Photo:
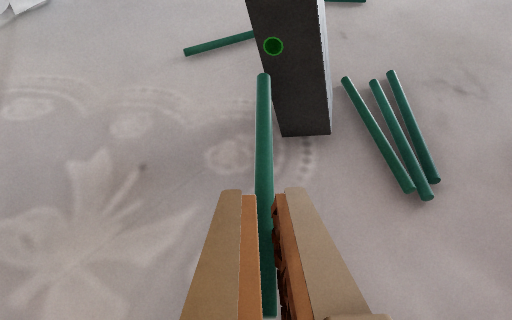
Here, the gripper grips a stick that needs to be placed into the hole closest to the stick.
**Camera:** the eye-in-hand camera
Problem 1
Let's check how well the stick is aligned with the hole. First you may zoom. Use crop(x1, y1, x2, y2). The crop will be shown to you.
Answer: crop(190, 20, 330, 160)
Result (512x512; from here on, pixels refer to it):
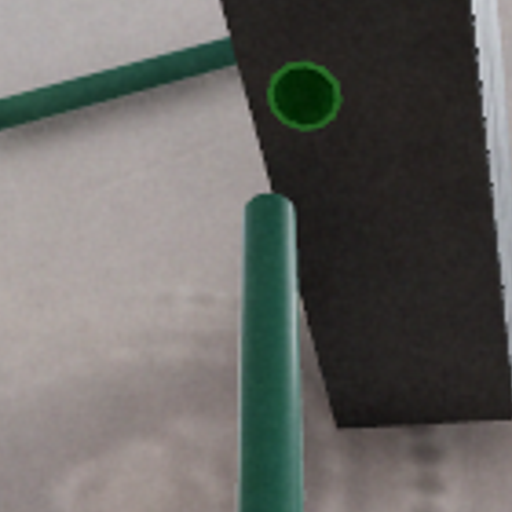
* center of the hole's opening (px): (304, 96)
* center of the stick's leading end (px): (268, 212)
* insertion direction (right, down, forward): [0.18, -0.76, 0.63]
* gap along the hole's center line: 13.3 mm
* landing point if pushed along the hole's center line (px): (289, 134)
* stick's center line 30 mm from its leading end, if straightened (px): (206, 441)
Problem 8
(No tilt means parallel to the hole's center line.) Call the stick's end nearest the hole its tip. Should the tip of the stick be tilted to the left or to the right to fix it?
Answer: The tip should be tilted to the right.
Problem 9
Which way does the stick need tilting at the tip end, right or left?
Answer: Right
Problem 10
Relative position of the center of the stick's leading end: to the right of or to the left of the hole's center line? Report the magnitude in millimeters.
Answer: left, 0.4 mm
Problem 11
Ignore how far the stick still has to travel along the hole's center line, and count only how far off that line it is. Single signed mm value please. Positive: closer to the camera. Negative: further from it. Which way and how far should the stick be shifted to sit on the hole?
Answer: 4.5
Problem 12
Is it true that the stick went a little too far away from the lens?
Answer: Yes
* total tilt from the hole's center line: 9.6°
